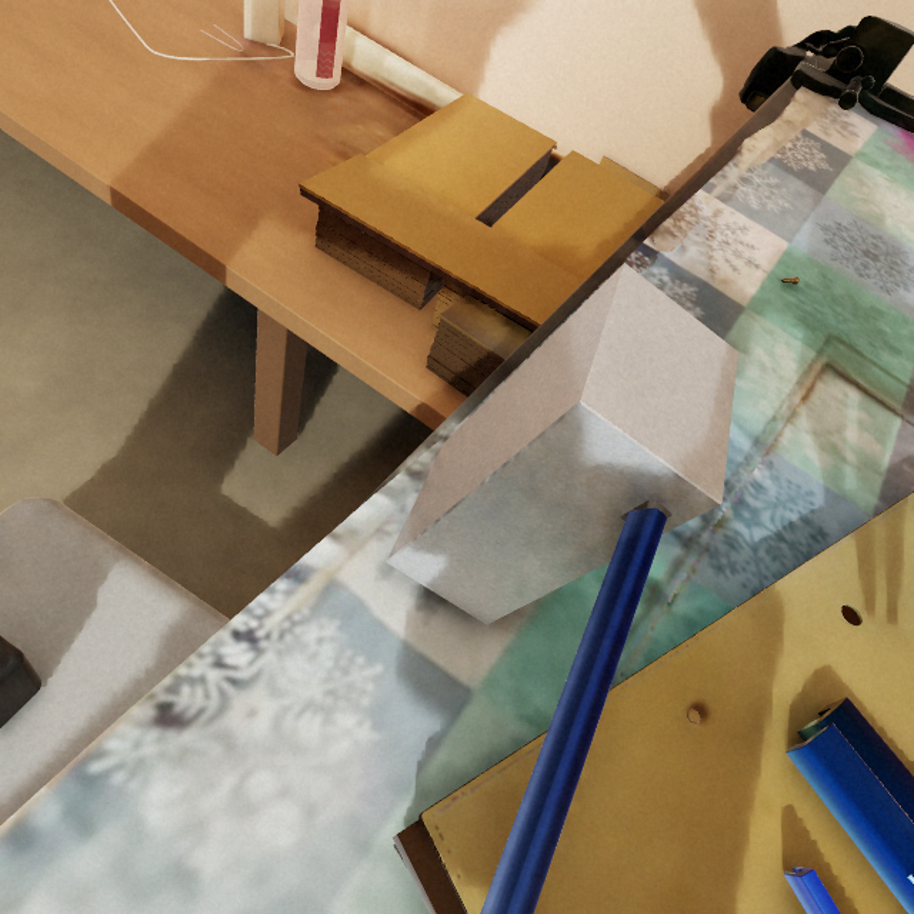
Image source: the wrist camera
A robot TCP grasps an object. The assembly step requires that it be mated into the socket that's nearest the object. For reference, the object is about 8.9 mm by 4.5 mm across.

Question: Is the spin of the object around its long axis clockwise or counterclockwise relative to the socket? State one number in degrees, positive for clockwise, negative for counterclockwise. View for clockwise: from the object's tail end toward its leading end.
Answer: 11
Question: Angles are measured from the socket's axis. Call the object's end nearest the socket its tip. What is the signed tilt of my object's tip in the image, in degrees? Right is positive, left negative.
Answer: 7°
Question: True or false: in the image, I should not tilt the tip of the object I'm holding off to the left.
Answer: False
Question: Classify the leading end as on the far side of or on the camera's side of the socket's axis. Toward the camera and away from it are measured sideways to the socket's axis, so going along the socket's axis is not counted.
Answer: camera's side
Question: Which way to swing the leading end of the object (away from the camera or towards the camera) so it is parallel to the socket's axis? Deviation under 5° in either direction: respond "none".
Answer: away
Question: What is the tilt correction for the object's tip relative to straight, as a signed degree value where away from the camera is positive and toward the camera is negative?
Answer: +11°
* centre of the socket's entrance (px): [646, 515]
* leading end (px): [648, 514]
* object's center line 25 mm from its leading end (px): [614, 611]
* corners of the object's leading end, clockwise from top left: [627, 510], [657, 506], [669, 517], [639, 521]
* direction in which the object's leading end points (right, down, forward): [0.42, -0.79, 0.44]
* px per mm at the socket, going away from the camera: 2.6
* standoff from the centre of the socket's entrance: 3.1 mm
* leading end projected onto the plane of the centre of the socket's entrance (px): [650, 504]
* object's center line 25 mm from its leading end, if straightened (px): [630, 605]
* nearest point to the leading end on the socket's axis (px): [644, 525]
